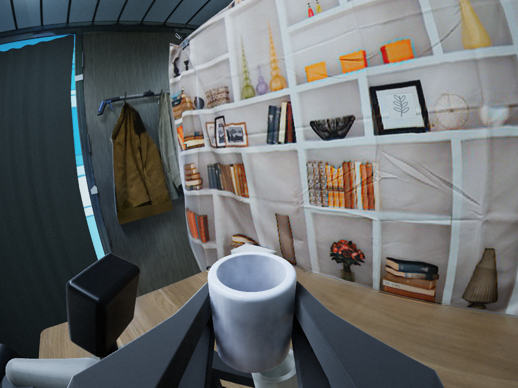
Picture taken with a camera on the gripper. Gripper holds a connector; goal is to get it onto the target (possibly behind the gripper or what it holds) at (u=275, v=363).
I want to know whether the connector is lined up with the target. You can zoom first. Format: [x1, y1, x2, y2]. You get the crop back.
[190, 218, 360, 388]
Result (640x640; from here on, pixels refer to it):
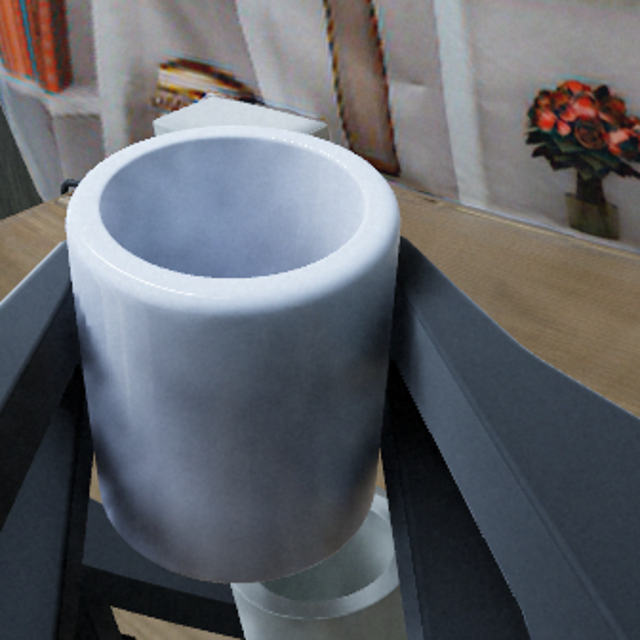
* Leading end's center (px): [237, 481]
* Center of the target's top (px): [321, 548]
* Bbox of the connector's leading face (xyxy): [100, 391, 374, 587]
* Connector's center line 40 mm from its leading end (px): [233, 217]
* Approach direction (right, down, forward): [0.15, 0.97, 0.16]
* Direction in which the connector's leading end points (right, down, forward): [0.00, 0.96, 0.27]
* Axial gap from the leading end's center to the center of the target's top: 19 mm
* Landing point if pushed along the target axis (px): [261, 580]
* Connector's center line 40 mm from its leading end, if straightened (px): [175, 199]

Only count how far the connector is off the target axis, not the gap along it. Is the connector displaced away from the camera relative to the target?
No

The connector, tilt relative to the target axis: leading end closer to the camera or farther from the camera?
Farther

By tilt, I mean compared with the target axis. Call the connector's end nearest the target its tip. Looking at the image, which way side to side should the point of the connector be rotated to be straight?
Right
